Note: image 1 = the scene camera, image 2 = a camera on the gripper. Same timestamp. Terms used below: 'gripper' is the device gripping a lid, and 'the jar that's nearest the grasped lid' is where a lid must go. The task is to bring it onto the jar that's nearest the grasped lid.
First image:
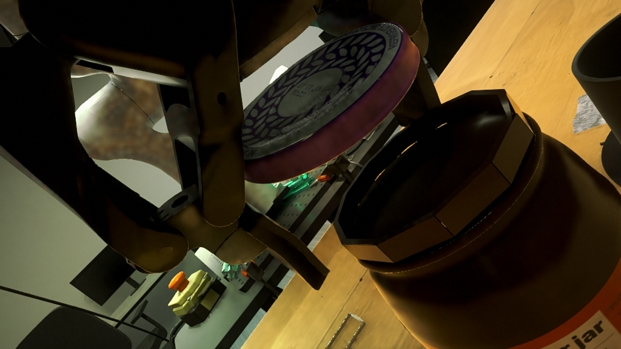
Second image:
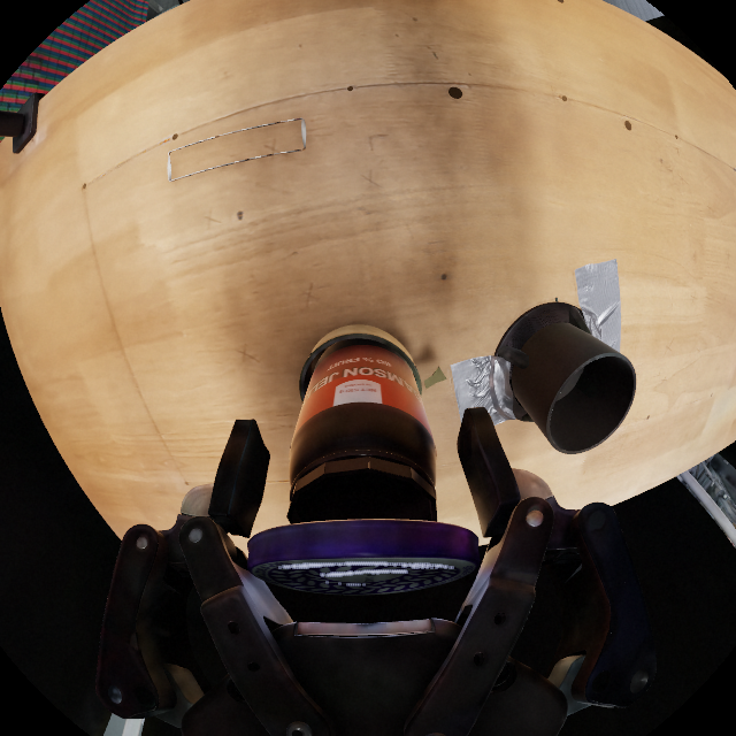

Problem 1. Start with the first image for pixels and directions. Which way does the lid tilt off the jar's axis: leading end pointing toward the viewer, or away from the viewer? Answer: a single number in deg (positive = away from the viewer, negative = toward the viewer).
15.9
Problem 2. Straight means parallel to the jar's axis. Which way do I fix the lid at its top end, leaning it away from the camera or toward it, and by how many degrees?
Away from the camera, 15.9°
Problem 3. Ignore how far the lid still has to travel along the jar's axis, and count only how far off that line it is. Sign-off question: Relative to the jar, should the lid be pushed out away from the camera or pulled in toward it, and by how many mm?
In toward the camera, 17.2 mm
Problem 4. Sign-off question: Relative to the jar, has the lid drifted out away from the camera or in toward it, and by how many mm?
Out away from the camera, 17.2 mm
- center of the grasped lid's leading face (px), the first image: [319, 106]
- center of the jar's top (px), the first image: [410, 162]
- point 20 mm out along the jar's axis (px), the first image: [363, 112]
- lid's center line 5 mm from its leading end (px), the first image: [311, 94]
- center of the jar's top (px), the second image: [363, 523]
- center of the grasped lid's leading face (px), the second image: [363, 556]
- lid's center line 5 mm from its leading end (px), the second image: [363, 572]
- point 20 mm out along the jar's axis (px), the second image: [363, 565]
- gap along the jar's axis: 28.0 mm
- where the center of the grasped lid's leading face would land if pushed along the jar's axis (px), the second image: [363, 491]
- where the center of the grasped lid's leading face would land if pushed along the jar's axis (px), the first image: [376, 166]
